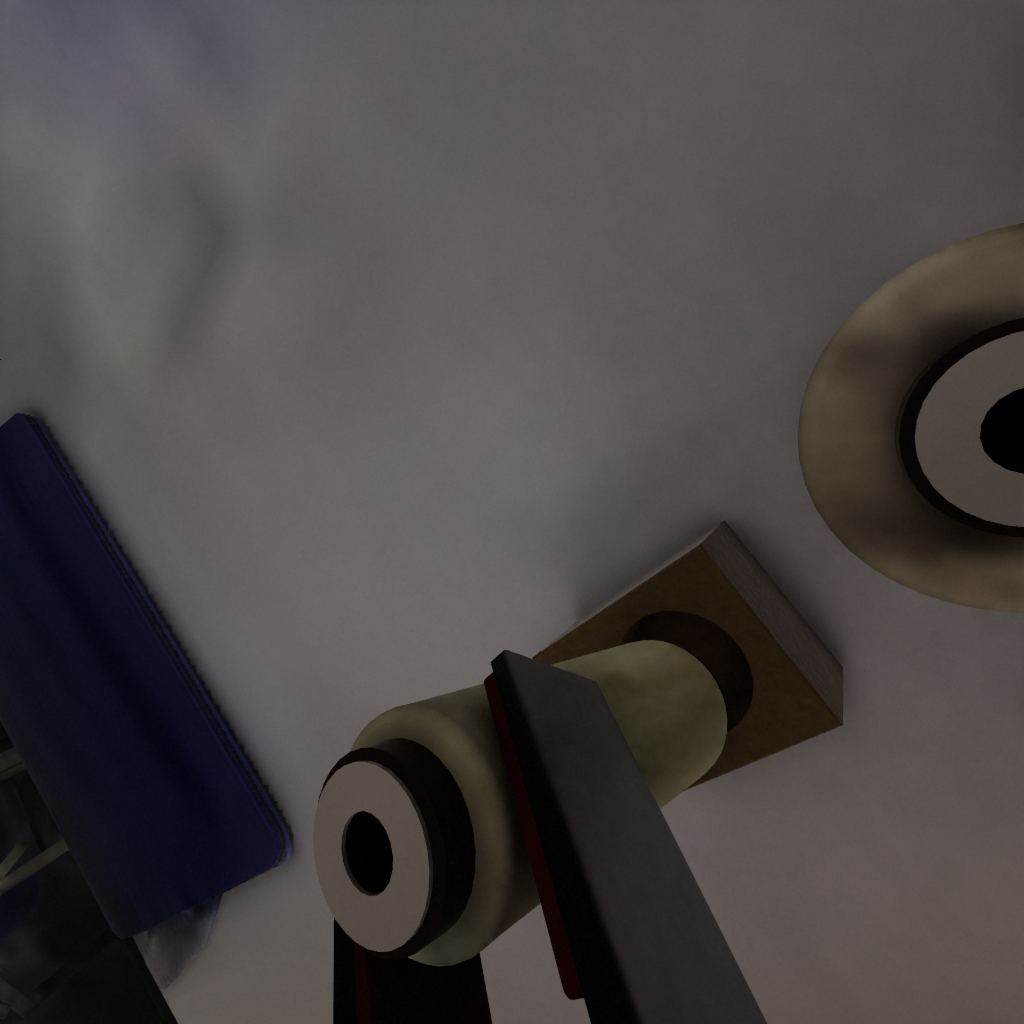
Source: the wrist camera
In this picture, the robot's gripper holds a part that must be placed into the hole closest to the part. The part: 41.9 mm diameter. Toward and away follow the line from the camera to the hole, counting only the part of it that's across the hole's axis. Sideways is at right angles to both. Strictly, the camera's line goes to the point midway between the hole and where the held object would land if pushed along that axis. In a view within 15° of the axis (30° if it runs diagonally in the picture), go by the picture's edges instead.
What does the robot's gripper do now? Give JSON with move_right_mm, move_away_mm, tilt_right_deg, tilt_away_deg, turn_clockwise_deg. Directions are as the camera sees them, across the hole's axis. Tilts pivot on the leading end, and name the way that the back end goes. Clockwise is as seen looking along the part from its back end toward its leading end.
{"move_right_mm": -0.3, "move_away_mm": -5.6, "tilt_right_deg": 11, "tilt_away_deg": 12, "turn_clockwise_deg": 0}
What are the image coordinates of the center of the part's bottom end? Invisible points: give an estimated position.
(663, 706)
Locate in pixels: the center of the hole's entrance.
(680, 675)
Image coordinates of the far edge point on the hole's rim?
(652, 724)
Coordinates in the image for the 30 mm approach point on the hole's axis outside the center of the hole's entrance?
(655, 718)
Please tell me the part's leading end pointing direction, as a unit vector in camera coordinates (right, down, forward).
[0.57, 0.12, 0.81]
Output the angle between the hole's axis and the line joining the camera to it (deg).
29 degrees
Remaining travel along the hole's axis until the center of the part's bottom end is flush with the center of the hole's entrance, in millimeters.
13 mm
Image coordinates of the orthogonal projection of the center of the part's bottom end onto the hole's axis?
(670, 692)
